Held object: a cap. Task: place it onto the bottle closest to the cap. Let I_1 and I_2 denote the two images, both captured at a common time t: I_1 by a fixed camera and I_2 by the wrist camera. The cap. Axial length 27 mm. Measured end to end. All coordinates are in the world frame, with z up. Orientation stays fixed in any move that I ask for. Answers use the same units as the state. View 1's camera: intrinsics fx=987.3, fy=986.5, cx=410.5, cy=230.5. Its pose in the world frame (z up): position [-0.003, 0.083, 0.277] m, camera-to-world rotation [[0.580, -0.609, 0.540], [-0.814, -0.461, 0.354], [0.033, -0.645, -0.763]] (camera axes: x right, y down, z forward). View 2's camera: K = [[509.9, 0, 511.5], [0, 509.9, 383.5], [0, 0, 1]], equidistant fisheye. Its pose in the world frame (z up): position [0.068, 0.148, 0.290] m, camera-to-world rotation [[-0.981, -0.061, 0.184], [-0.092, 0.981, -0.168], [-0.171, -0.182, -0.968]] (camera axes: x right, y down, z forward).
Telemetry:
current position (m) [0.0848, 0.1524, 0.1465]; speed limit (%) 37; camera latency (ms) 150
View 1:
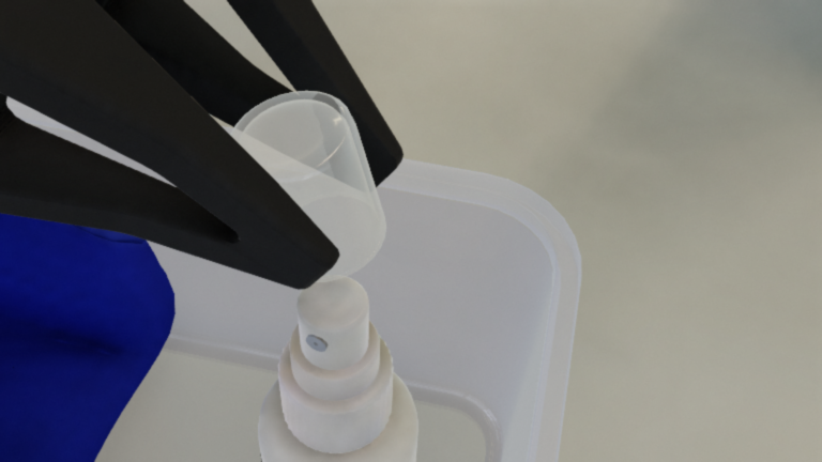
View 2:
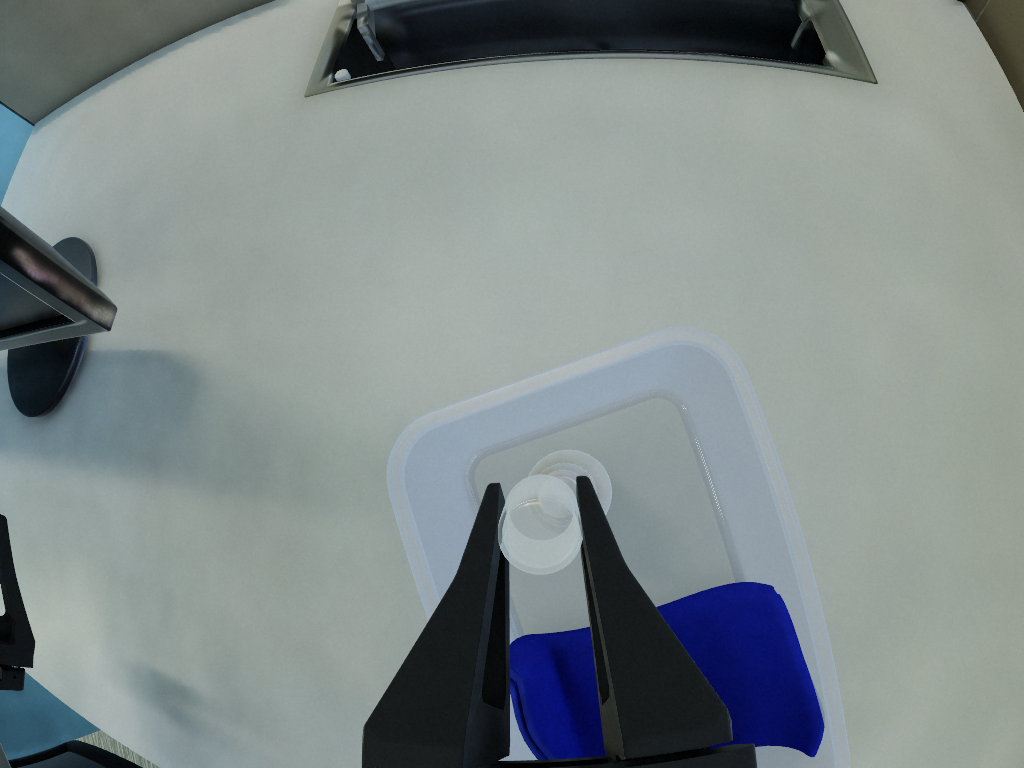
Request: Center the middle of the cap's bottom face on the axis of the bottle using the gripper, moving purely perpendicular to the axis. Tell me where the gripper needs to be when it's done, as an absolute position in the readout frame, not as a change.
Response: [0.0809, 0.1489, 0.1465]
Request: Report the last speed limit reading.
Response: 37%
